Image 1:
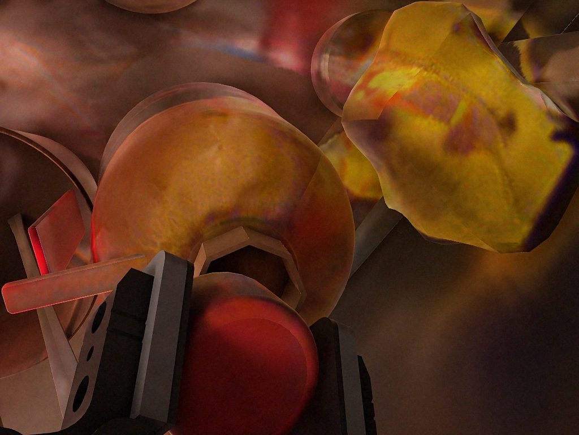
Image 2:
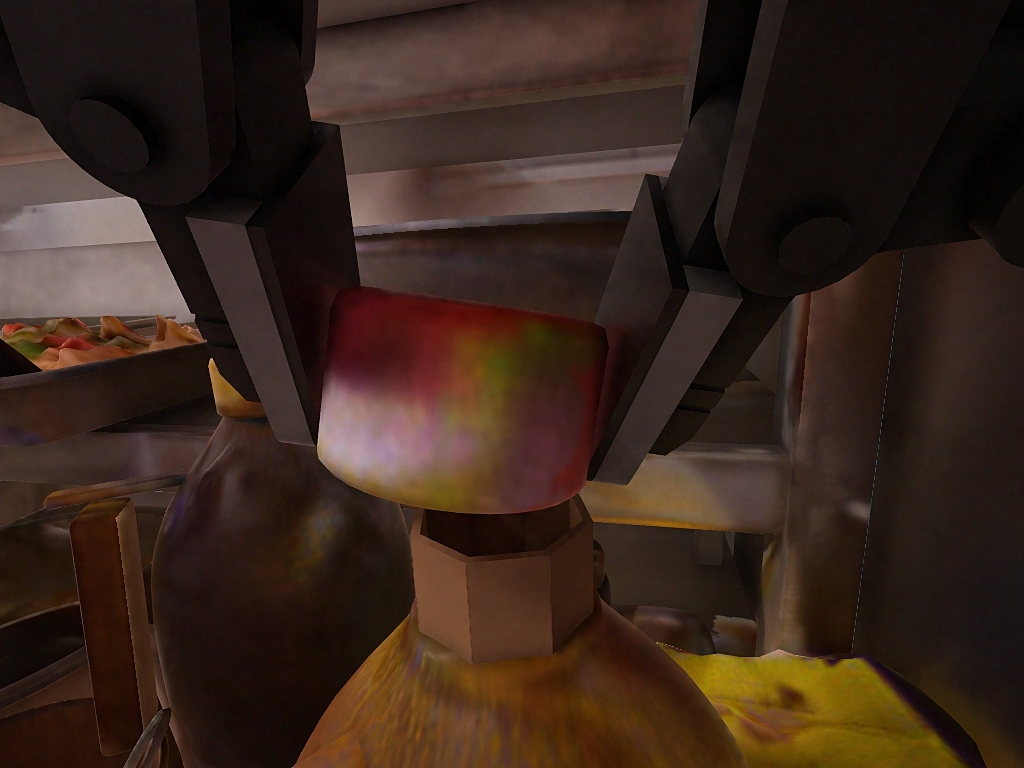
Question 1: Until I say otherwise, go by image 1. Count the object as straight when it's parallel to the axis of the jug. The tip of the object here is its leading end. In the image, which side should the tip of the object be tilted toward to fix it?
Right
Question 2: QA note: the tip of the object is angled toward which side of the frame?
Left
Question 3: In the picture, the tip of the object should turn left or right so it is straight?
right
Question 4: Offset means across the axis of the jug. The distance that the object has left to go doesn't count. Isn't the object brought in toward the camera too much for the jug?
No
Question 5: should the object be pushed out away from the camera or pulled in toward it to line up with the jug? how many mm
pulled in toward the camera, 4.1 mm
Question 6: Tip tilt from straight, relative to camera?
4° toward the camera.
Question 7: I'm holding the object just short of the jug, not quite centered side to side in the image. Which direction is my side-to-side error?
Leftward.
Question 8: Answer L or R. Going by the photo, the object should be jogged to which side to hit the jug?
R
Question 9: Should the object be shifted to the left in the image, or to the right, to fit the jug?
It should be shifted to the right.
